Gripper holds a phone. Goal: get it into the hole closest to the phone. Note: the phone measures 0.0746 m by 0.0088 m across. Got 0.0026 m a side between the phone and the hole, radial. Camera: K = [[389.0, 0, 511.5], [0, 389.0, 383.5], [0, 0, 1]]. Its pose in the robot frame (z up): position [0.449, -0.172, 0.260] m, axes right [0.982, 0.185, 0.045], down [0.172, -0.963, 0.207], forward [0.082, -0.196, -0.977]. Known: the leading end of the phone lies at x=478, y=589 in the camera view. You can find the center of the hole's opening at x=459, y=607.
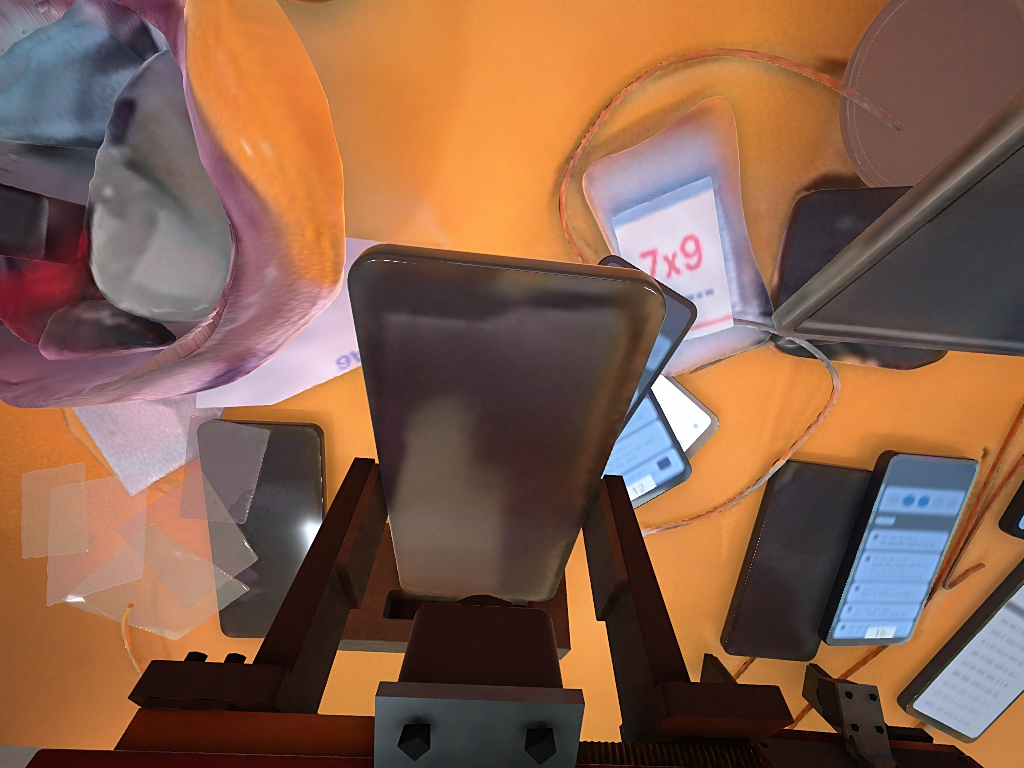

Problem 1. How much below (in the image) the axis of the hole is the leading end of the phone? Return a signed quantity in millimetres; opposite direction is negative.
-1.5
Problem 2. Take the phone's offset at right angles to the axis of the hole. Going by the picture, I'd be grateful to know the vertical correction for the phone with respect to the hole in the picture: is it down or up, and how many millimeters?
Down, 1.5 mm
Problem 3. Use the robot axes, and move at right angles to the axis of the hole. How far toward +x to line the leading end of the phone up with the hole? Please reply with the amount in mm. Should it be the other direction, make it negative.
-8.7
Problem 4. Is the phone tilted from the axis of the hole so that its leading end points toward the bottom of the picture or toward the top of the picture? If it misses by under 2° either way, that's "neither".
down
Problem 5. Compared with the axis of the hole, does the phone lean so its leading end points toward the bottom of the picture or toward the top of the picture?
down
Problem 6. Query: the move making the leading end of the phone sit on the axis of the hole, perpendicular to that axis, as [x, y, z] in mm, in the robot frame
[-8.7, -1.7, 1.3]
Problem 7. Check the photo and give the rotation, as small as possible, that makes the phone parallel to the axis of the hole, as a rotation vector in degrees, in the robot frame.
[6, 1, 0]
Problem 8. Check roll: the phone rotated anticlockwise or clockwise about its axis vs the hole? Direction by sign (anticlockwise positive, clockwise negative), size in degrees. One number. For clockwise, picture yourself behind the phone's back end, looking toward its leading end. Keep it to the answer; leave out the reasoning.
0
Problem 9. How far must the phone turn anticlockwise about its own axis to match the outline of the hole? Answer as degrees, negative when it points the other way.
0
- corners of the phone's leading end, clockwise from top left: x=413, y=577, x=543, y=585, x=544, y=602, x=409, y=594
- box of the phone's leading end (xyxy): [409, 577, 544, 602]
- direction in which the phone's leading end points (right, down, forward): [-0.10, 0.77, 0.63]
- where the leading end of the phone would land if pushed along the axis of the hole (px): x=476, y=604
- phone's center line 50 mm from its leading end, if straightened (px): x=483, y=550
